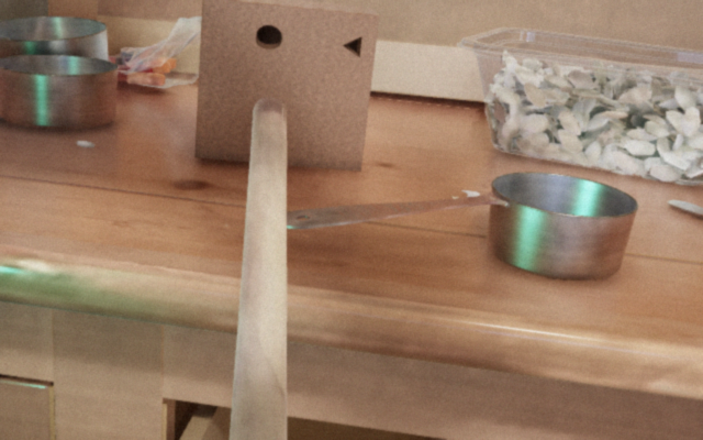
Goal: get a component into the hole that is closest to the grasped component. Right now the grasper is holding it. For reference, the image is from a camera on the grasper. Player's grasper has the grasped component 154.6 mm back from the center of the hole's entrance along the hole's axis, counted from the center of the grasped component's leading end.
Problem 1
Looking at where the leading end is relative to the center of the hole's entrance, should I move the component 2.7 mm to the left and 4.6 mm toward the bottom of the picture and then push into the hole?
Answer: No. That move goes the wrong way. Swing the component's back end 16.7° toward the top of the picture, pivoting on its leading end. Shift the component 2.7 mm to the left and 4.6 mm toward the top of the picture. Then guide it straight in.

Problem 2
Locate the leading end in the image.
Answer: (269, 108)

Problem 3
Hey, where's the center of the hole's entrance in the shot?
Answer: (268, 38)

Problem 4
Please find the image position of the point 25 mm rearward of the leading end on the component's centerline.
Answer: (268, 144)

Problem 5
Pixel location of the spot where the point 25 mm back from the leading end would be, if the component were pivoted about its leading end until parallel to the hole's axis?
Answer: (268, 124)

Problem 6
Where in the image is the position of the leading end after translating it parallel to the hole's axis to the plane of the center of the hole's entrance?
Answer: (274, 46)

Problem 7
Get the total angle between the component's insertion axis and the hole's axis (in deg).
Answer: 16.7
